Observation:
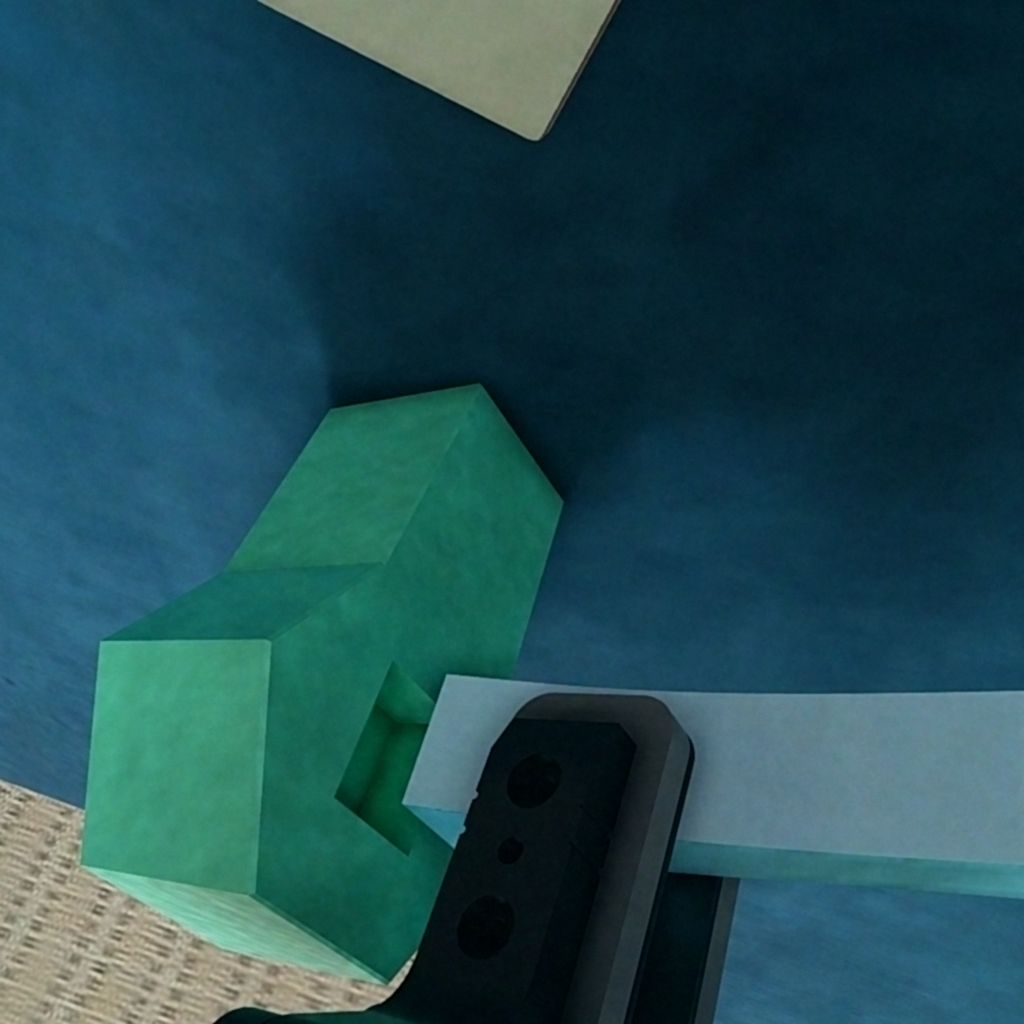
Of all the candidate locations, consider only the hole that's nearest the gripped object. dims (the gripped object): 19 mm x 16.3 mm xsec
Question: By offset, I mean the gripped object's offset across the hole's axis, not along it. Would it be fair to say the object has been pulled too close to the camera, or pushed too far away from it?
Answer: pushed

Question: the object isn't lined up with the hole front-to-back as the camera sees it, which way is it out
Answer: back, away from the camera

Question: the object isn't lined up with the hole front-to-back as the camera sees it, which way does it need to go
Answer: forward, toward the camera

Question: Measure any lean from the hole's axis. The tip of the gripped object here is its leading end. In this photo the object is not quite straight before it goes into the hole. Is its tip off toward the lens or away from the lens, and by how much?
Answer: Toward the lens, 2°

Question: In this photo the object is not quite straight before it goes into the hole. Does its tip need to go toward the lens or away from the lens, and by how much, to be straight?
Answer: Away from the lens, 2°

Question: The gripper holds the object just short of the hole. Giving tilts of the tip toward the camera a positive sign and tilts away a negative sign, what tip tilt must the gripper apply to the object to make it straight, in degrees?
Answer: -2°

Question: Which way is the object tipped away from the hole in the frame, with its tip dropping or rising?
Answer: dropping

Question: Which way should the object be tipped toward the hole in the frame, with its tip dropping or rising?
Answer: rising
